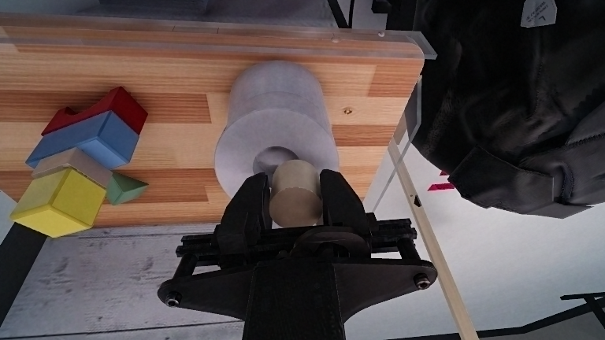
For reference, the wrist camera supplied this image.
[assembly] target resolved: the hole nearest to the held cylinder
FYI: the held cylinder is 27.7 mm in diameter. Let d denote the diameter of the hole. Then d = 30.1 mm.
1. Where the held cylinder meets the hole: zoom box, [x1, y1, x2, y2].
[220, 130, 380, 290]
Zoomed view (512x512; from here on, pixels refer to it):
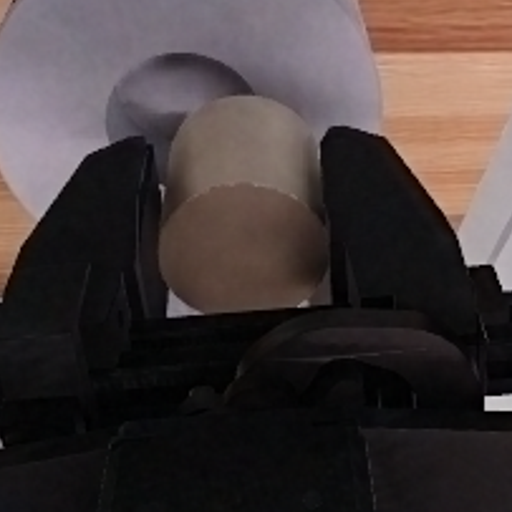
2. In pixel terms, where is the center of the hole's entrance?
(183, 123)
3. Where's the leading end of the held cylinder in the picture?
(244, 159)
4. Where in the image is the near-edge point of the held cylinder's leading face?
(248, 93)
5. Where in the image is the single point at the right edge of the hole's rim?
(261, 127)
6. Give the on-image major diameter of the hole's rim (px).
157 px
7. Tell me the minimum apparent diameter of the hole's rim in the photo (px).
135 px
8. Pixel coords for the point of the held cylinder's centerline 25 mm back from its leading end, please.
(243, 239)
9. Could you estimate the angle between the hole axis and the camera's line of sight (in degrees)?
30°
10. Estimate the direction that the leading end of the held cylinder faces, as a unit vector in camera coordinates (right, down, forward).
[-0.02, -0.49, 0.87]
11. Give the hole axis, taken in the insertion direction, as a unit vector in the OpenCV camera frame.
[-0.03, -0.50, 0.87]
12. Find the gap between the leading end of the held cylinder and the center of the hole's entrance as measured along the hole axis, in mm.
8.2 mm
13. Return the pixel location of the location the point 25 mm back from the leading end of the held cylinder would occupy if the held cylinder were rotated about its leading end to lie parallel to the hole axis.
(245, 241)
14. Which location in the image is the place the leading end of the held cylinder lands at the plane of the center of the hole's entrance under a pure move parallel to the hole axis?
(244, 137)
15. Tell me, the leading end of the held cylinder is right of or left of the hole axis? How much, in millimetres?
right, 11.7 mm
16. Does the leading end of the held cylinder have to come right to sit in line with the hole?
no
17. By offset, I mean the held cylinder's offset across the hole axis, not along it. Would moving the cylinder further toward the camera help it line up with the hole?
Yes
